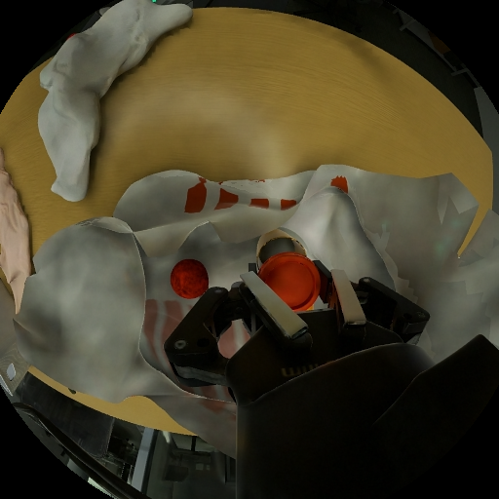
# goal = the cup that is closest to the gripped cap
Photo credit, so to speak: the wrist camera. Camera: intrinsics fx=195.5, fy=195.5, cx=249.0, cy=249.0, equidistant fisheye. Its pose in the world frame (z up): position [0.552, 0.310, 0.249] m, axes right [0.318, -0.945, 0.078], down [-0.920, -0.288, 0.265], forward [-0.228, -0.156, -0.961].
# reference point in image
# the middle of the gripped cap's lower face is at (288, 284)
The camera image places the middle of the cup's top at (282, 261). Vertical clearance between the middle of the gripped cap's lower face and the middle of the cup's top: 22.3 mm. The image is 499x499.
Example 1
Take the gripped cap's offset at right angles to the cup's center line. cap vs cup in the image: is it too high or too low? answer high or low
low
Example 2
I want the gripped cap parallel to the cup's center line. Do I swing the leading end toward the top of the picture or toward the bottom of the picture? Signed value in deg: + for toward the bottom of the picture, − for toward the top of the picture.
-7
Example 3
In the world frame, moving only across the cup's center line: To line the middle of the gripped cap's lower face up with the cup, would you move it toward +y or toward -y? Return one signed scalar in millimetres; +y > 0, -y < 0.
4
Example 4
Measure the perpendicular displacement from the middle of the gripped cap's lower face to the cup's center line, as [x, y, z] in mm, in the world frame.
[10.9, 3.8, 0.0]
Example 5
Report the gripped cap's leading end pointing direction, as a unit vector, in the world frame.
[-0.11, -0.07, -0.99]
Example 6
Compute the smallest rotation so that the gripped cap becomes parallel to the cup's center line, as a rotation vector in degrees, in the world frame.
[4, -6, 0]
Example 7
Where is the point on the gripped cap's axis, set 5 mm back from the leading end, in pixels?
(289, 286)
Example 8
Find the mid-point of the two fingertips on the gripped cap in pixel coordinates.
(283, 270)
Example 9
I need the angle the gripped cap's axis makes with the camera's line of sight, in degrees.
23
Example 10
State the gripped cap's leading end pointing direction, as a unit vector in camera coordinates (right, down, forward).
[-0.04, -0.14, 0.99]
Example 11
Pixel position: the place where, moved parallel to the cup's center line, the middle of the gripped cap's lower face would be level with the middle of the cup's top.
(282, 273)
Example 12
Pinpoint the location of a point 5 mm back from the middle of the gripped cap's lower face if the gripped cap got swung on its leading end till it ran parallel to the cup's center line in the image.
(290, 286)
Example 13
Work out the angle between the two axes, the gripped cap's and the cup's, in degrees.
8
